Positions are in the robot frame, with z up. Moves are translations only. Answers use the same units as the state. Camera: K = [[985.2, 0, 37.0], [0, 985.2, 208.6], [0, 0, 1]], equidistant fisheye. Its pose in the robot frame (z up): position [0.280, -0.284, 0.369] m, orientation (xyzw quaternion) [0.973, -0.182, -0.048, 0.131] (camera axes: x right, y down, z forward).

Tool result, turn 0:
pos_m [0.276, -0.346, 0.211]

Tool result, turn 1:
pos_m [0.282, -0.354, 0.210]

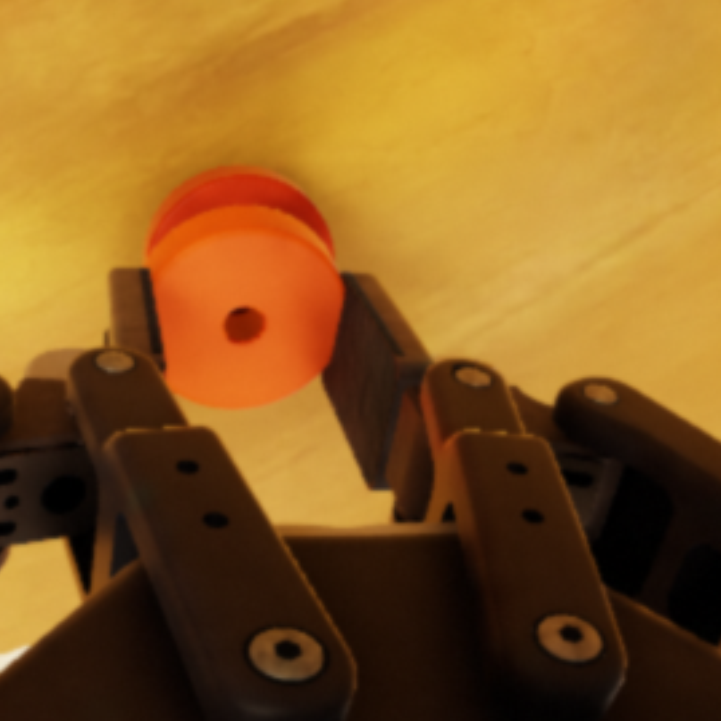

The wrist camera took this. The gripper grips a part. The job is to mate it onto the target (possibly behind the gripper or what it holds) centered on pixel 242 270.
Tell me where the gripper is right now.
[0.282, -0.354, 0.210]
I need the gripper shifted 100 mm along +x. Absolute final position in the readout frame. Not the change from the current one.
[0.382, -0.354, 0.210]
